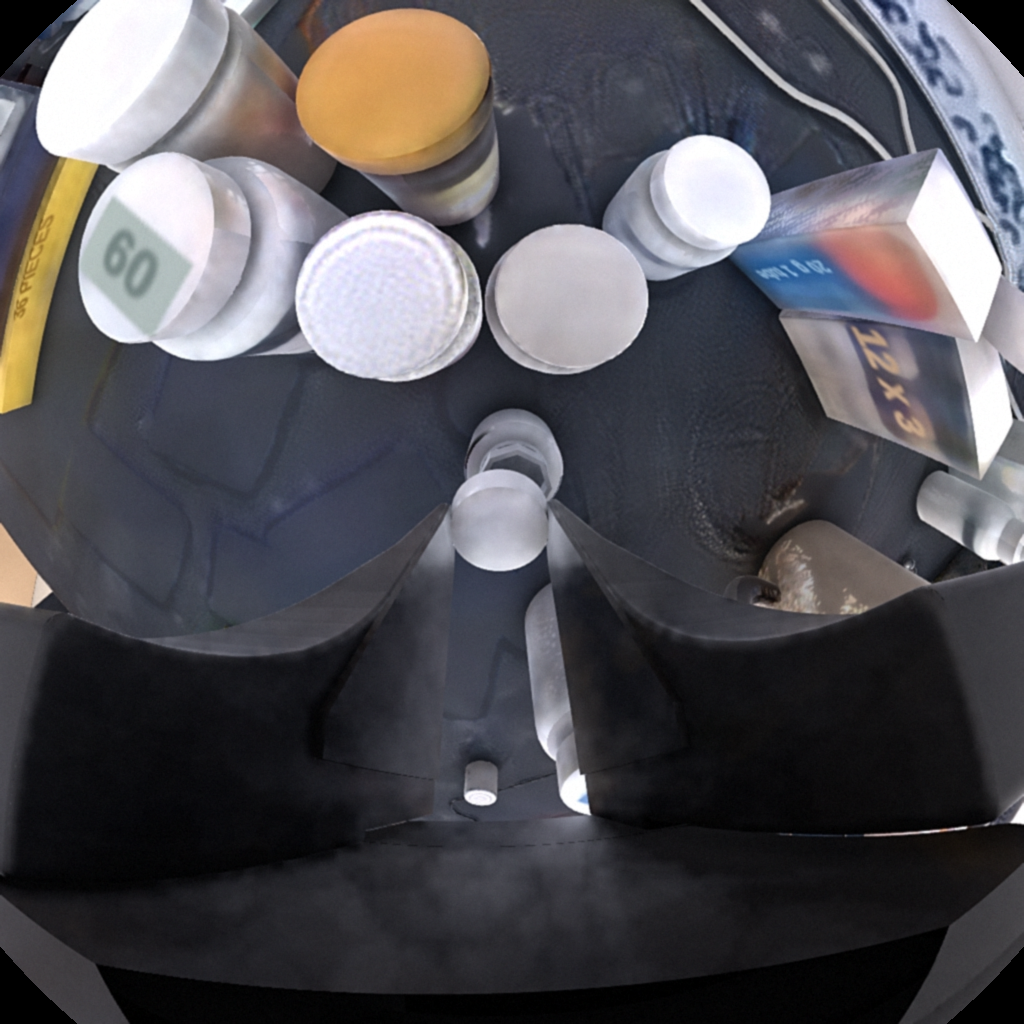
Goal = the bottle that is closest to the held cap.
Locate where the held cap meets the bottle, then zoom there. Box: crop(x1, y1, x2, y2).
crop(410, 390, 610, 590)
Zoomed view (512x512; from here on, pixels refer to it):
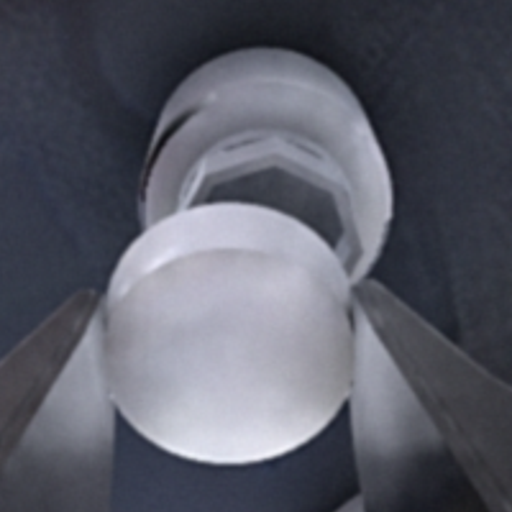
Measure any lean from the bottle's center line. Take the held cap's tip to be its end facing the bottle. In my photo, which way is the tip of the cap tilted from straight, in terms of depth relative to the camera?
Toward the camera
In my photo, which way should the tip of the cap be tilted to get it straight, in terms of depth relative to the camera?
Away from the camera
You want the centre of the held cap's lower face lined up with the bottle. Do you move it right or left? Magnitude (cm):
right, 0.5 cm
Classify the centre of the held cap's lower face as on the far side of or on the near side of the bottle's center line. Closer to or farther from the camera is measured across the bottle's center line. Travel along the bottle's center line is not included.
far side
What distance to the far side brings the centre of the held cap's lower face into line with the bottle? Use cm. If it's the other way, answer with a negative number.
-0.5
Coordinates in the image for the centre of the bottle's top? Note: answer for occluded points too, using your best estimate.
[268, 245]
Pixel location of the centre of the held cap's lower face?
[229, 308]
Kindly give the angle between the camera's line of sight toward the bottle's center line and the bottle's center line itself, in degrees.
20°
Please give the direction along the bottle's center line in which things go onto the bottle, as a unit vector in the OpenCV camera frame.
[-0.02, -0.39, 0.92]
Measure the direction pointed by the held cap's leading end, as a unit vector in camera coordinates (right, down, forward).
[-0.03, -0.51, 0.86]
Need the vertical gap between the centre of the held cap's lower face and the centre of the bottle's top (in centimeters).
0.7 cm
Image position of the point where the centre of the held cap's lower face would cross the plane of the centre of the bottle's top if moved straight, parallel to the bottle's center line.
[229, 286]
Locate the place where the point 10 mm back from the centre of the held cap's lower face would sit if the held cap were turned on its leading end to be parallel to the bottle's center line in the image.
[229, 346]
